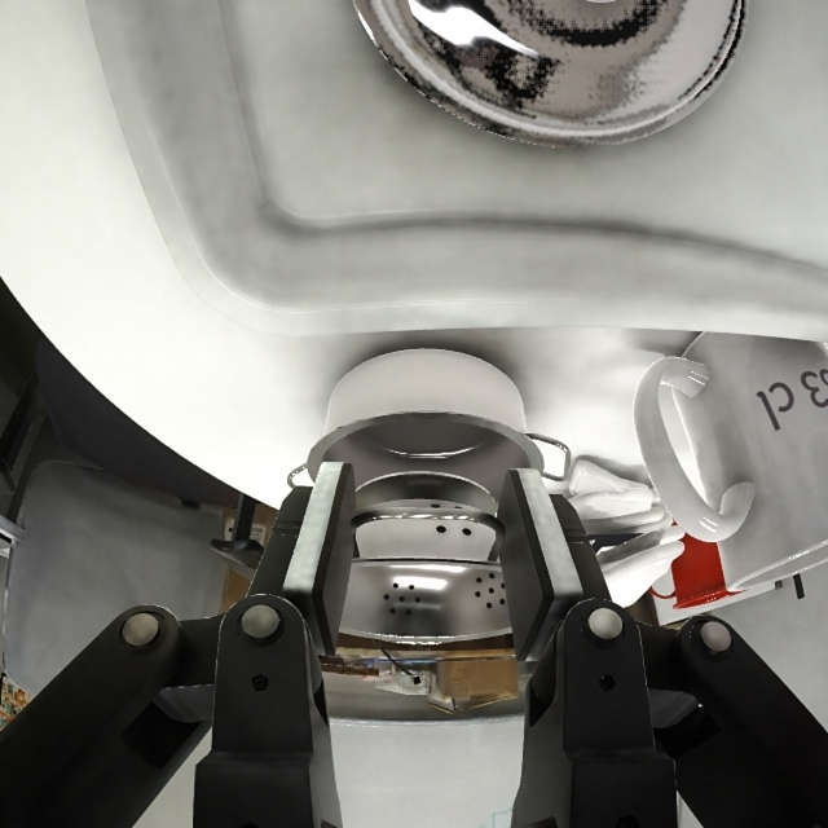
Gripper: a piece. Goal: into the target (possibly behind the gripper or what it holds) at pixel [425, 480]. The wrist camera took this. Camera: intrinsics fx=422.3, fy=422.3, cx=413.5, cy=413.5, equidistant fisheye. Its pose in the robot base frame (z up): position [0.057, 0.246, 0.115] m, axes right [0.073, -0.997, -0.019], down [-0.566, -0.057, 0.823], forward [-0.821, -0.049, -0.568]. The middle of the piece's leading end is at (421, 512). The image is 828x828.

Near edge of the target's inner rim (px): (426, 420)
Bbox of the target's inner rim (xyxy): [319, 420, 532, 517]
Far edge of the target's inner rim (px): (424, 517)
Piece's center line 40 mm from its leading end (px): (420, 613)
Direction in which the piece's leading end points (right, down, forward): [0.02, -0.74, 0.67]
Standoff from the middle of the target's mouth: 0.0187 m
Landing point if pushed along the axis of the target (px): (422, 468)
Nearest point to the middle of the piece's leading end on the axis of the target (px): (424, 521)
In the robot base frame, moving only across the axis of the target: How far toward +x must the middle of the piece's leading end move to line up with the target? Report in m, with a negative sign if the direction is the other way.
-0.0103
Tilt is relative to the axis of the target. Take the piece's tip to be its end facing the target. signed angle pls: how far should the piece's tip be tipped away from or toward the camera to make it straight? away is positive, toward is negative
-7°
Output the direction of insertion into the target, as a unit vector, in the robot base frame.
[0.00, 0.00, -1.00]
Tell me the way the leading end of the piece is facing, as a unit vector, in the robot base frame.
[-0.12, -0.01, -0.99]
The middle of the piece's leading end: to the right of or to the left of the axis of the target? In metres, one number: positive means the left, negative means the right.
0.0012
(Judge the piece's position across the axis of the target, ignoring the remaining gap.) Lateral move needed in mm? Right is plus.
1.2 mm
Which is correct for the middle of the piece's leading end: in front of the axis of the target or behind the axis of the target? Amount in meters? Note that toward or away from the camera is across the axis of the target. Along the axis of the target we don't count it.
In front, 0.0105 m
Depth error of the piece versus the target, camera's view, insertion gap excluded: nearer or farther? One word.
nearer
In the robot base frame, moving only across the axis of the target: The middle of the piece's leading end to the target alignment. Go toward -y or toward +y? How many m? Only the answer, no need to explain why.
-y, 0.0022 m
